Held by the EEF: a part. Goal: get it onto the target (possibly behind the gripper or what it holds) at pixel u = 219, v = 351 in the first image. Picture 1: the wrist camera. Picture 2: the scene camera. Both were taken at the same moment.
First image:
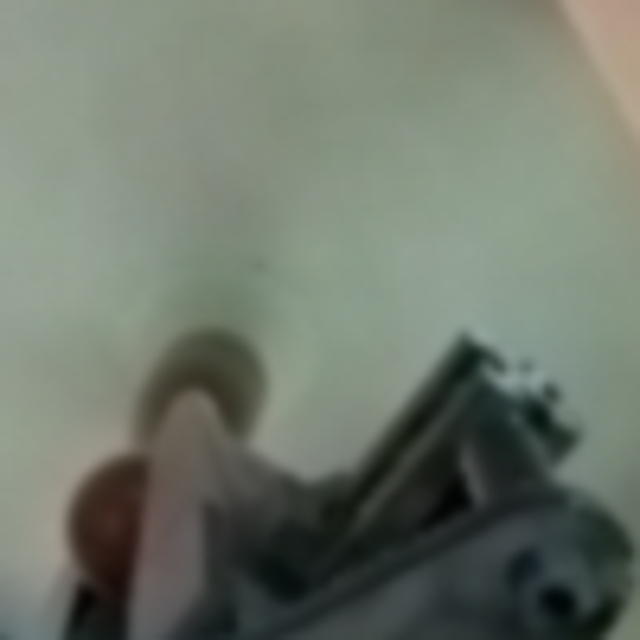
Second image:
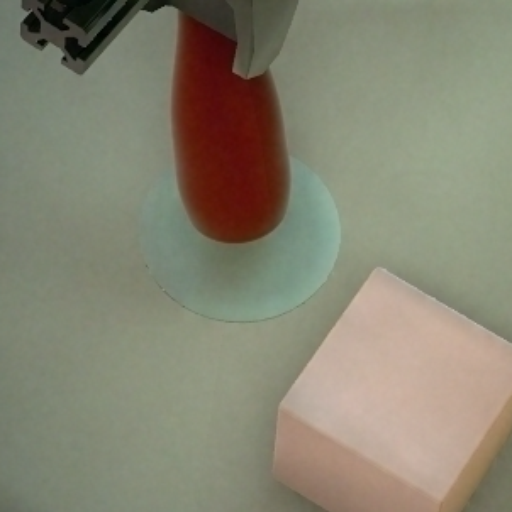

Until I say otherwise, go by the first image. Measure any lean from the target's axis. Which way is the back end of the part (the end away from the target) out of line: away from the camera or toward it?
Toward it

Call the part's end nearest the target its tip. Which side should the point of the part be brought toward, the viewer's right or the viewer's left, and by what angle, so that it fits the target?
The viewer's left, 7°

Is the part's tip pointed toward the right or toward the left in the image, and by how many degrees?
Toward the right, 7°

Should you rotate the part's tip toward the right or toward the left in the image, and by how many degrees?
Toward the left, 7°
